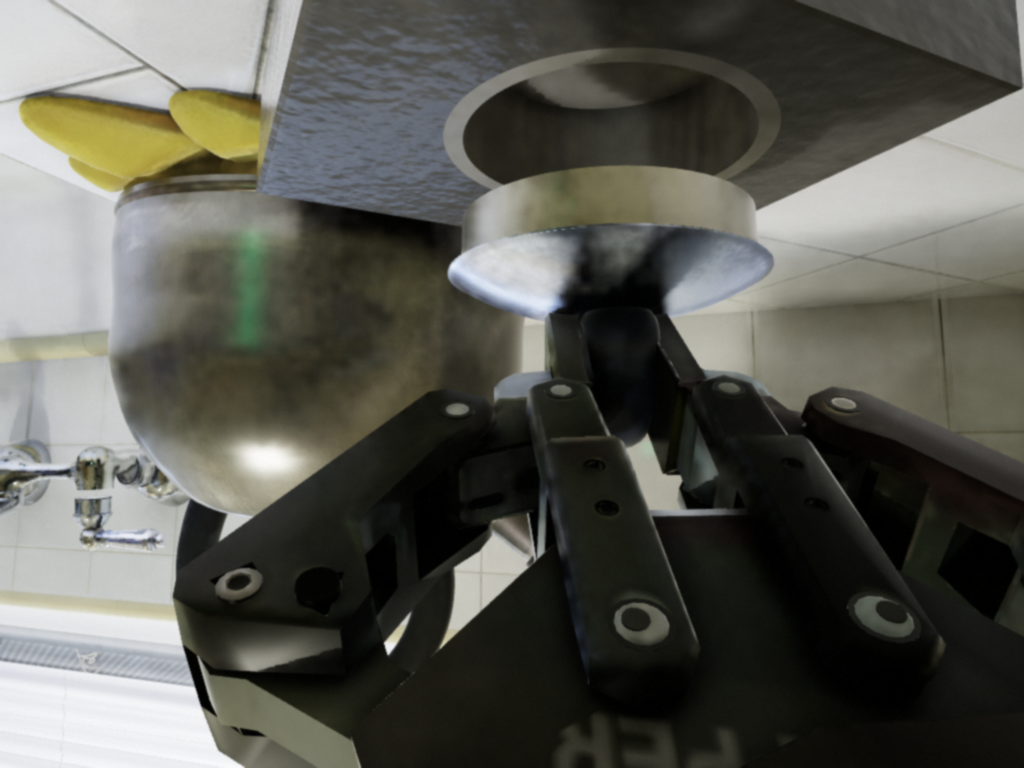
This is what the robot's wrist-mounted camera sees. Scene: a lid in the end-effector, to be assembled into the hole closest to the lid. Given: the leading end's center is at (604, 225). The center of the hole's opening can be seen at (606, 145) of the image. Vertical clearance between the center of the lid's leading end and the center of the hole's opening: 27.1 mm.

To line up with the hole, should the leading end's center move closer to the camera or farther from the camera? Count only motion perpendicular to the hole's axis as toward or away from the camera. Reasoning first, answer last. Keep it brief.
Leading end at (604, 225), hole at (606, 145)
Gap along the axis ≈ 27.1 mm
Pushed straight in, it lands at (604, 118)
Its miss has a component of 27.6 px closer to the camera
Scale that way ≈ 1.89 px/mm
Offset = 27.6 / 1.89 = 14.6 mm
Final answer: farther

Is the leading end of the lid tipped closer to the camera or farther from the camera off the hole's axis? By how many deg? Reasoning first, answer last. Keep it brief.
Leading end at (604, 225)
30 mm back along its center line: (606, 349)
If it were straight, that would be at (605, 349)
The difference has a component of 0.4 px farther from the camera
At about 0.76 px/mm, that's 0.4 / 0.76 = 0.5 mm
Its tail end leans asin(0.5 / 30) = 1° that way, so its leading end points closer to the camera
Final answer: closer, 1 degree
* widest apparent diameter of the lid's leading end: 293 px
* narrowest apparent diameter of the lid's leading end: 98 px
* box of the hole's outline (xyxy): [463, 62, 759, 200]
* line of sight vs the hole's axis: 64 degrees
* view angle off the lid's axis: 71 degrees
